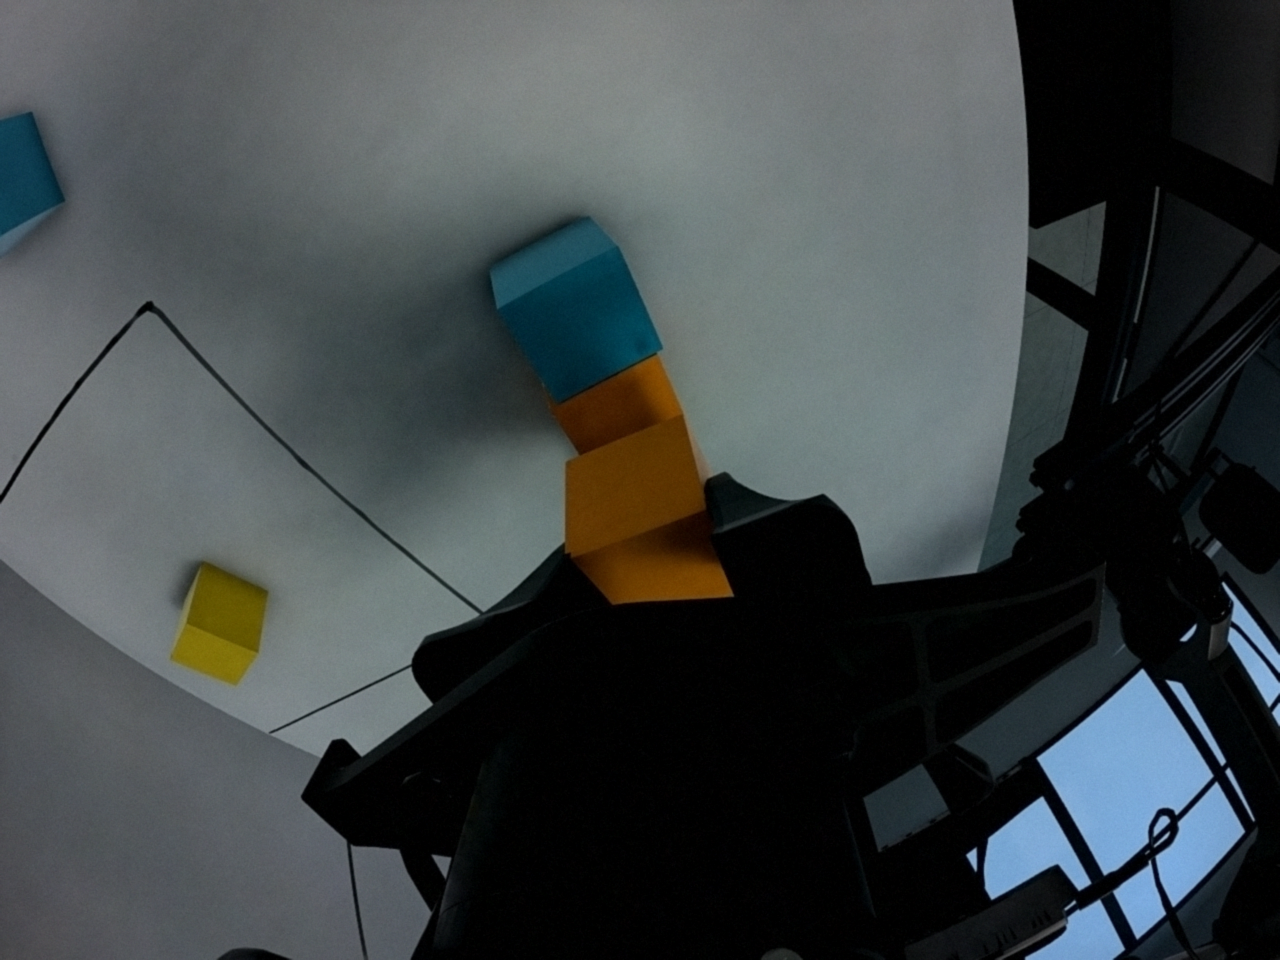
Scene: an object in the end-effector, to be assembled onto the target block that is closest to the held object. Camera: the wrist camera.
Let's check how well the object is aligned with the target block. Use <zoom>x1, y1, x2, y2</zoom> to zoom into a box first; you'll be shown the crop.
<zoom>480, 220, 840, 580</zoom>
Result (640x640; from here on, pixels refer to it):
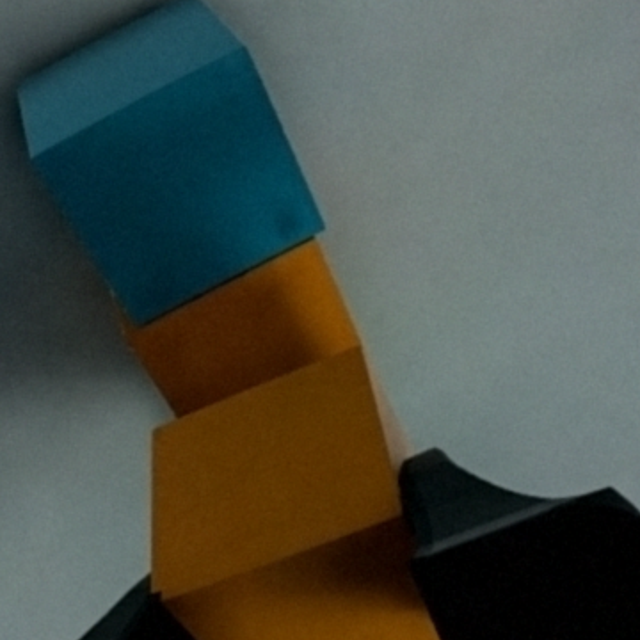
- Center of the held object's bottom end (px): [298, 461]
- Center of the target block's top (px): [259, 361]
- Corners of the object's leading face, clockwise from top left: [151, 428], [360, 343], [432, 490], [247, 559]
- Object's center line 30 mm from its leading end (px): [317, 586]
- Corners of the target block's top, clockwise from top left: [122, 336], [316, 235], [380, 384], [210, 471]
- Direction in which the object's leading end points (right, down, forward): [-0.09, -0.68, 0.73]
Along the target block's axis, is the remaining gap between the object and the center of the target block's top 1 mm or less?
No
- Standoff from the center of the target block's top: 23.6 mm
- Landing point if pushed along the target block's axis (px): [263, 387]
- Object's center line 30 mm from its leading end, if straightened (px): [354, 577]
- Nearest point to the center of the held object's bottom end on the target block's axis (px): [295, 434]
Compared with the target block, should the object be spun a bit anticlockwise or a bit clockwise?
clockwise
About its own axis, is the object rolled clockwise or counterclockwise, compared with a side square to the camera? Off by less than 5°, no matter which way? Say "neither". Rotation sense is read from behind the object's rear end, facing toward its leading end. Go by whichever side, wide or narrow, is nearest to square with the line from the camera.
Counterclockwise
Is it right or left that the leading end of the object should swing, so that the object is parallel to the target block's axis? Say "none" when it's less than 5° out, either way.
Left
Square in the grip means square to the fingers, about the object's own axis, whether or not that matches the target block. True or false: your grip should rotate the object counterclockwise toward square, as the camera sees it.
False
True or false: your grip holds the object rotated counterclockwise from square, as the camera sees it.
True
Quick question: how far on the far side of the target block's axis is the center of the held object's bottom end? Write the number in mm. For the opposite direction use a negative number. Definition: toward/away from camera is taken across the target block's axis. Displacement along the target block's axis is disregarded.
6.5
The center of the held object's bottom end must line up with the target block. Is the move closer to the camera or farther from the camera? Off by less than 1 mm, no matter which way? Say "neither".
Closer
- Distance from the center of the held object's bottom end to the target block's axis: 6.6 mm
